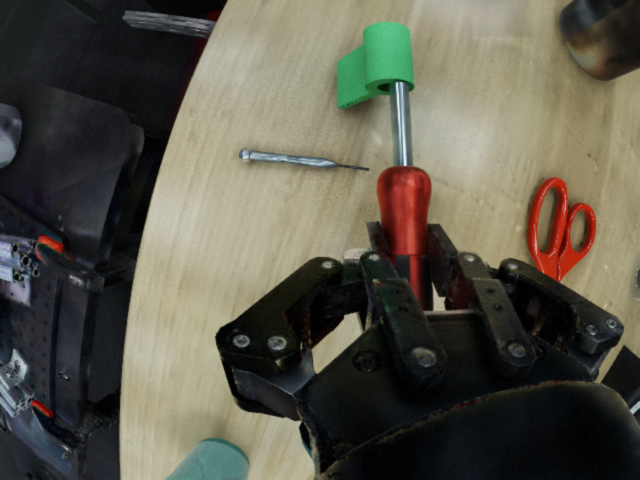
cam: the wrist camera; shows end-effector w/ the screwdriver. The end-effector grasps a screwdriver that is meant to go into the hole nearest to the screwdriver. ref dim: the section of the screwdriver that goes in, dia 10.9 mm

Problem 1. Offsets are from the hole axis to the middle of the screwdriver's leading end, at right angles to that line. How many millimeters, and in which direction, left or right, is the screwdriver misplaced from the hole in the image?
5.1 mm, right

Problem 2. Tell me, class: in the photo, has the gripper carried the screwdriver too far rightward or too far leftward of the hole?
It has carried it too far rightward.

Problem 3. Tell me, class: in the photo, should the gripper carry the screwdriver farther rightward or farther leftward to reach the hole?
It should carry it farther leftward.

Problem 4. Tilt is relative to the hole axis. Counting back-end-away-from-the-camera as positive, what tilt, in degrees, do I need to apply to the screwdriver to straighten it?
6.8 degrees

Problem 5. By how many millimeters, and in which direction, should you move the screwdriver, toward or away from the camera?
6.6 mm away from the camera

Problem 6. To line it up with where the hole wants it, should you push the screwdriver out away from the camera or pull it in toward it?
Push out
